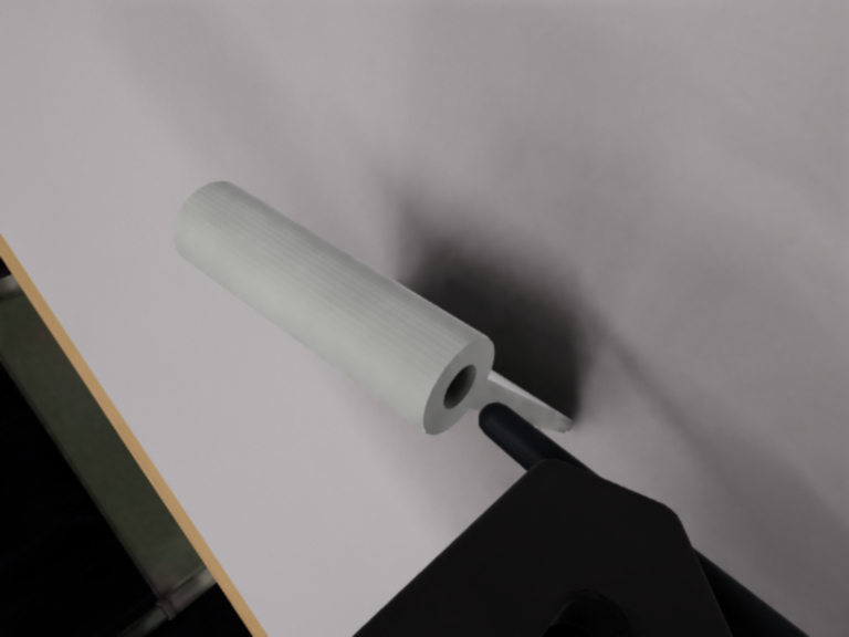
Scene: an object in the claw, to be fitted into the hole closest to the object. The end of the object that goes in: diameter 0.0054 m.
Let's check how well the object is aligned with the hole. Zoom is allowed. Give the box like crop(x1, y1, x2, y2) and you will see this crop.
crop(410, 320, 550, 460)
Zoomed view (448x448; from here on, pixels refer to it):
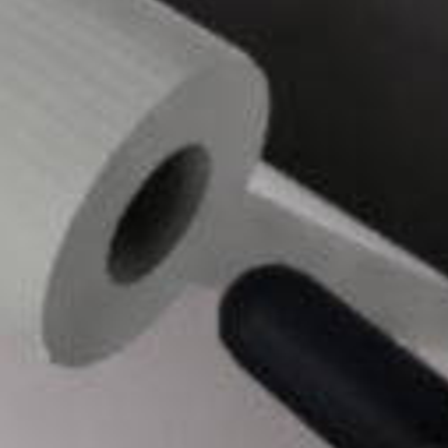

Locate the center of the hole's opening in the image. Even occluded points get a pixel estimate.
[159, 215]

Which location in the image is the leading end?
[233, 287]

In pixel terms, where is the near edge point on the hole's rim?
[132, 197]

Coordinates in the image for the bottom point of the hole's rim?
[114, 284]

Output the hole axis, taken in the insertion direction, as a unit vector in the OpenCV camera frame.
[-0.75, -0.47, 0.47]

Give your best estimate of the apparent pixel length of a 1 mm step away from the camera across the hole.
10.4

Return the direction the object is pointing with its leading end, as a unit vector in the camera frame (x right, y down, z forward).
[-0.71, -0.56, 0.42]

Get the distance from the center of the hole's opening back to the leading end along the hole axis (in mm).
4.0 mm

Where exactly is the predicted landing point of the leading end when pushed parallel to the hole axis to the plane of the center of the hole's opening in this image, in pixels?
[146, 229]

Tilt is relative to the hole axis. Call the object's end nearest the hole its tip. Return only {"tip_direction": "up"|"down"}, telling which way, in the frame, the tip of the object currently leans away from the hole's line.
{"tip_direction": "up"}

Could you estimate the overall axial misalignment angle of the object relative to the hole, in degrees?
6°
